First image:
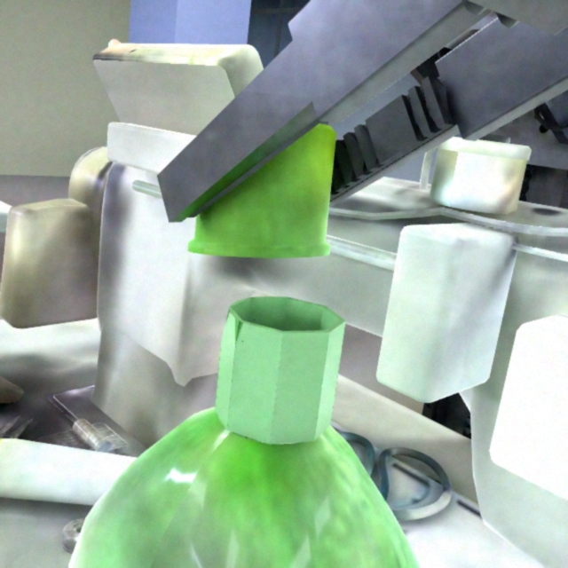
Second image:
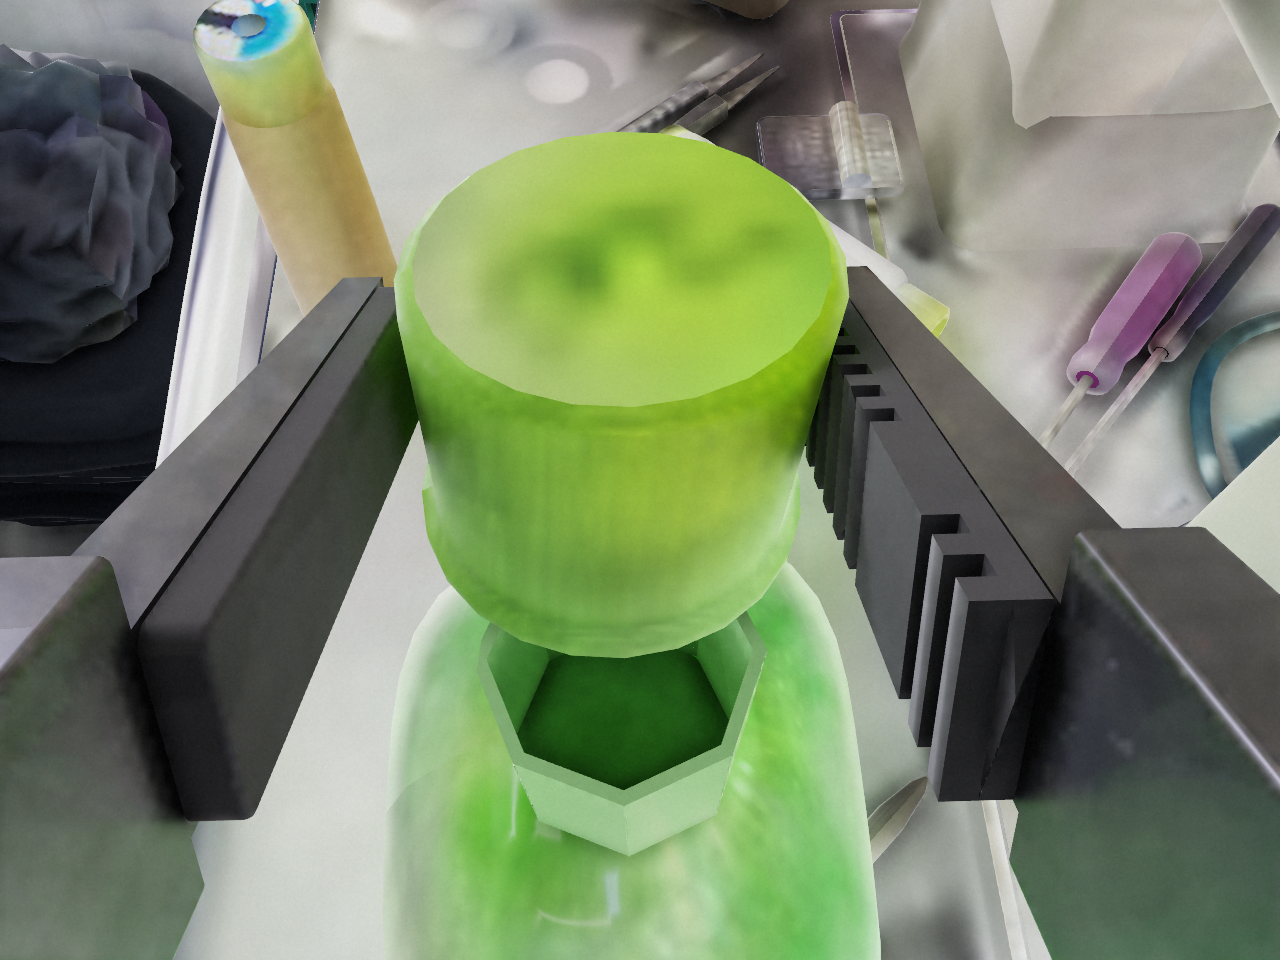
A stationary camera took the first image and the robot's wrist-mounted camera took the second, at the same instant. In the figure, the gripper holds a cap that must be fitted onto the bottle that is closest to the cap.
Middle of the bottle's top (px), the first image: (285, 312)
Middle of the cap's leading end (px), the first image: (258, 254)
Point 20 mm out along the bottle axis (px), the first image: (295, 235)
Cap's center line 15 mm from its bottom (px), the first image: (259, 197)
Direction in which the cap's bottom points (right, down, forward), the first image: [-0.02, 0.99, 0.15]
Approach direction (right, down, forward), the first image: [-0.12, 0.96, 0.25]
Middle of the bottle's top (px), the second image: (620, 653)
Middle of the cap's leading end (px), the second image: (611, 497)
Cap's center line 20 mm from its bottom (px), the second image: (604, 358)
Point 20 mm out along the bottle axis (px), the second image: (616, 577)
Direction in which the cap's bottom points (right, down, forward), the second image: [0.01, 0.60, 0.80]
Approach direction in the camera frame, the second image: [0.00, 0.48, 0.88]
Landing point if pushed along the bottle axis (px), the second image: (614, 548)
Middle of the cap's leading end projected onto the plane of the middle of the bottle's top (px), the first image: (253, 299)
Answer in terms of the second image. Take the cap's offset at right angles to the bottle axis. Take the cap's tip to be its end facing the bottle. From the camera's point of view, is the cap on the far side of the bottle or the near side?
The far side
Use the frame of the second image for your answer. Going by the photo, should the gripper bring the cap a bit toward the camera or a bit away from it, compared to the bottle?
A bit toward the camera, 12.1 mm.
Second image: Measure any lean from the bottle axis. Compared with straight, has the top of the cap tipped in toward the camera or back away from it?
It has tipped 8 degrees back away from the camera.
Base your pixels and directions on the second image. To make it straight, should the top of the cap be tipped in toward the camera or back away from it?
It should be tipped 8 degrees in toward the camera.
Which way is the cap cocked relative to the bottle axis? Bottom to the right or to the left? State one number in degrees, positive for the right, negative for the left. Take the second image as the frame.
0
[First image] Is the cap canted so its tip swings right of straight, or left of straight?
Right
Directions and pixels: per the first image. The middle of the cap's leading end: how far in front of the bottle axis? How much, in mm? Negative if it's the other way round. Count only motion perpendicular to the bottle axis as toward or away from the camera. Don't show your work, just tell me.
-8.6
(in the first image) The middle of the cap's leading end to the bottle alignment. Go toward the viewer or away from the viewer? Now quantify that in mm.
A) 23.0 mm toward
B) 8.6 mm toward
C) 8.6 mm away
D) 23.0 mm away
B
